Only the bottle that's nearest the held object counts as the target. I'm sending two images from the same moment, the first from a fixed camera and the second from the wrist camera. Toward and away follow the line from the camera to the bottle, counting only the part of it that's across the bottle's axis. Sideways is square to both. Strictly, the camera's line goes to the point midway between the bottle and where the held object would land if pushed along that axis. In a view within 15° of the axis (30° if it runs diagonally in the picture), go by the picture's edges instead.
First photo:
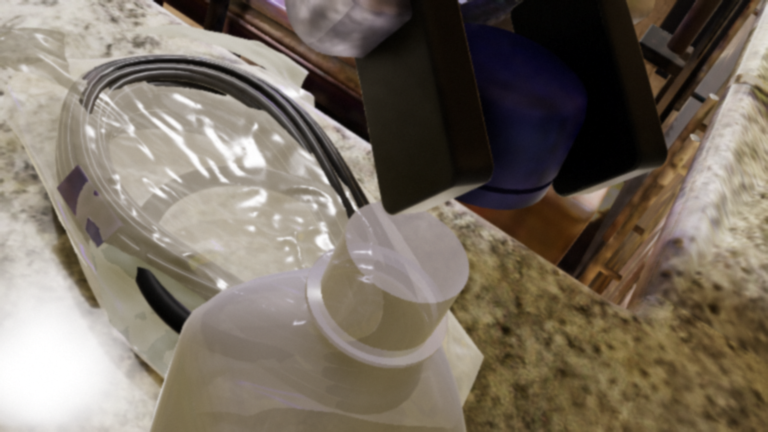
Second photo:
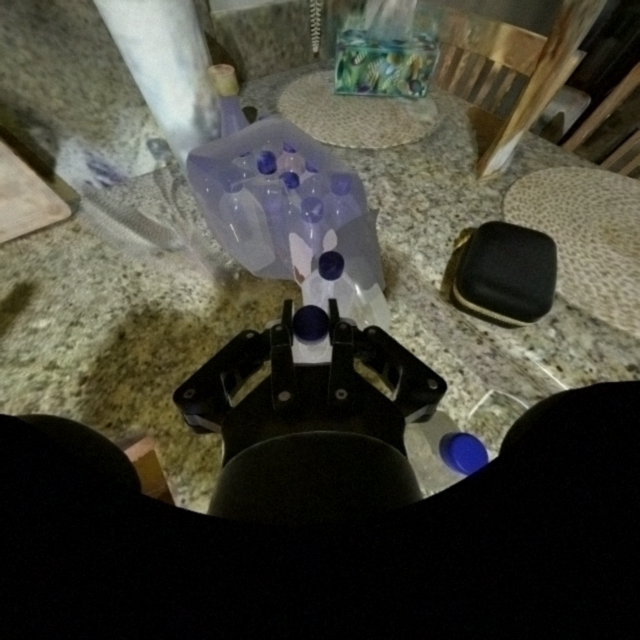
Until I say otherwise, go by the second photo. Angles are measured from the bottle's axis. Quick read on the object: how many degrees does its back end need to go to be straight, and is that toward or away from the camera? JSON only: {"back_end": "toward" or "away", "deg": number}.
{"back_end": "away", "deg": 7}
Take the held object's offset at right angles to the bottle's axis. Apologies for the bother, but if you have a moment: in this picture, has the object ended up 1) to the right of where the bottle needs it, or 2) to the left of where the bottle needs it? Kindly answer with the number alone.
2
